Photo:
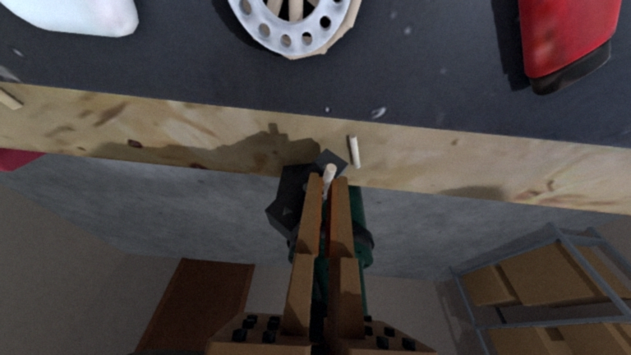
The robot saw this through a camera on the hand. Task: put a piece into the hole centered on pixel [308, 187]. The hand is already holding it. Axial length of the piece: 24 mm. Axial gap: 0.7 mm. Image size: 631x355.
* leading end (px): (323, 192)
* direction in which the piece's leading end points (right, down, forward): [-0.12, 0.53, 0.84]
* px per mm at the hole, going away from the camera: 1.6
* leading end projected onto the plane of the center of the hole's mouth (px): (322, 192)
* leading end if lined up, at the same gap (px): (308, 186)
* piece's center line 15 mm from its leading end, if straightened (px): (327, 178)
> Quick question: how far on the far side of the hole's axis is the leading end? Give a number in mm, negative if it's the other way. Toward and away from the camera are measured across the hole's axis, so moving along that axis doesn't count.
-0.8
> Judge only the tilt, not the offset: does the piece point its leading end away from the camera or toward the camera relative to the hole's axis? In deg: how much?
3 deg toward
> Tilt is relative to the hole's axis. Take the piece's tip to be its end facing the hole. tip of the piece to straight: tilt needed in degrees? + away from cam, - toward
+3°
